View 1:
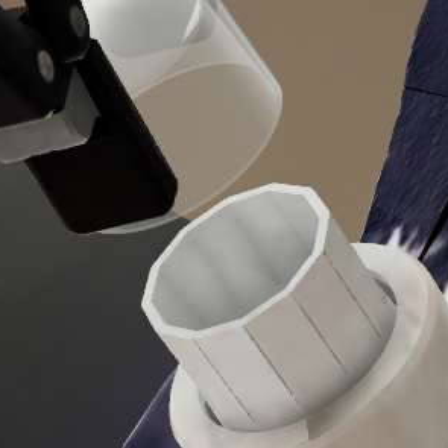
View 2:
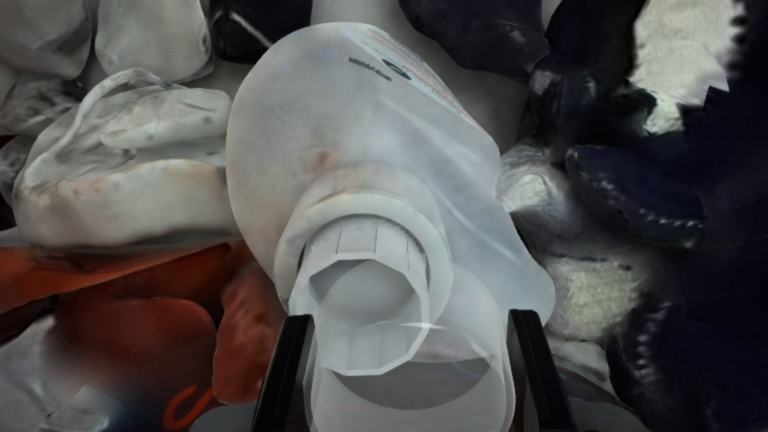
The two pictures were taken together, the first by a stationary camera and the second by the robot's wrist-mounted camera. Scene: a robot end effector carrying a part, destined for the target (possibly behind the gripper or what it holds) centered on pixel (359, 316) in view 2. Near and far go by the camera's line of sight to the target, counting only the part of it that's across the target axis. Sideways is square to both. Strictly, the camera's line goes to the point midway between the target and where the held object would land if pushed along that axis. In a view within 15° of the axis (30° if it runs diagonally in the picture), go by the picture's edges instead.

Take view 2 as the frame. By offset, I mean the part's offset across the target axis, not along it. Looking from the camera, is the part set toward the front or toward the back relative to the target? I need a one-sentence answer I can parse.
It is set toward the front.
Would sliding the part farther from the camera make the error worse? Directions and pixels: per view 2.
No
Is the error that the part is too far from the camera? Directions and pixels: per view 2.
No
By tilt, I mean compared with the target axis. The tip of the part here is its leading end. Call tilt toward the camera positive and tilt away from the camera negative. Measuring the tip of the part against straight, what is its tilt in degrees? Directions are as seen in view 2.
+2°
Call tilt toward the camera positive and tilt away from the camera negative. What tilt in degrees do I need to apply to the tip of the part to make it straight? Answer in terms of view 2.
-2°
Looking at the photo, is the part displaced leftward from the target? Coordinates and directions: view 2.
No
